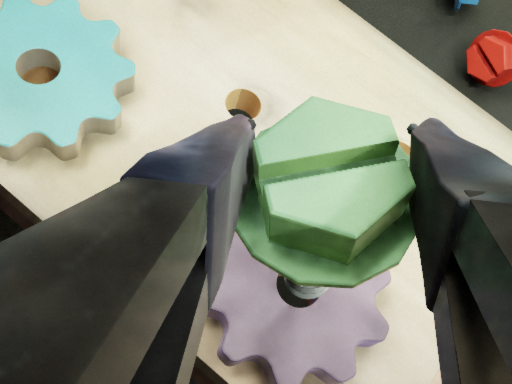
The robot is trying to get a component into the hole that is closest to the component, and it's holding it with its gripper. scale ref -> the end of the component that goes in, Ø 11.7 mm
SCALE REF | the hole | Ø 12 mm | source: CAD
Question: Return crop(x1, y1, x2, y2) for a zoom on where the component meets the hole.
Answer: crop(230, 180, 390, 340)
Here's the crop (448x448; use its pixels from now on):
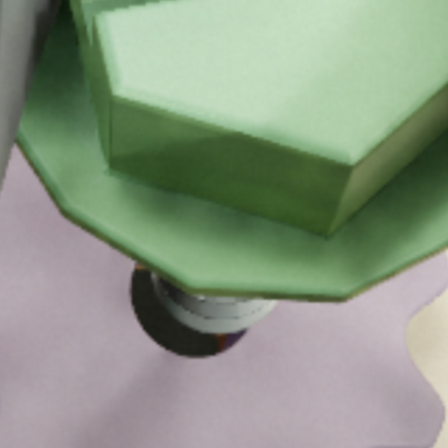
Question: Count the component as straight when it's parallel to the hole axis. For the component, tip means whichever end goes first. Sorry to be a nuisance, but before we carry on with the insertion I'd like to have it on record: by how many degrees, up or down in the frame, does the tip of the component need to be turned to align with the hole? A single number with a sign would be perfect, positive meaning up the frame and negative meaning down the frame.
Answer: +3°
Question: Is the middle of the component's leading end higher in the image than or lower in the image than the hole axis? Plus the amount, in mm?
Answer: Lower, 0.4 mm
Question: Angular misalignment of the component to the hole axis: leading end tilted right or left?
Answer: Right
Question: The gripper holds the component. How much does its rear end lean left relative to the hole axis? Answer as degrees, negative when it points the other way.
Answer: 12
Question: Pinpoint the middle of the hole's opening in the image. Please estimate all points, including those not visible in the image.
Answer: [193, 293]
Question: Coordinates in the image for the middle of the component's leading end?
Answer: [211, 274]
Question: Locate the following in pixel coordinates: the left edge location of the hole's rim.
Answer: [130, 290]
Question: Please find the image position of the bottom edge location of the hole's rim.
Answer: [195, 357]
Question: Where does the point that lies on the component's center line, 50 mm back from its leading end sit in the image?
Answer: [265, 12]
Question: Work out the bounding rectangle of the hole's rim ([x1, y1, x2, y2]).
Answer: [131, 232, 254, 357]
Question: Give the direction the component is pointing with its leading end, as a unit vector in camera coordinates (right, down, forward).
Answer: [0.01, 0.46, 0.89]
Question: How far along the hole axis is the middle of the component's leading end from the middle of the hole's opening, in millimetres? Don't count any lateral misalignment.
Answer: 7.9 mm
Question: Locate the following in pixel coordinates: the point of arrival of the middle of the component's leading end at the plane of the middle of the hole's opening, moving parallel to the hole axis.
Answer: [188, 298]
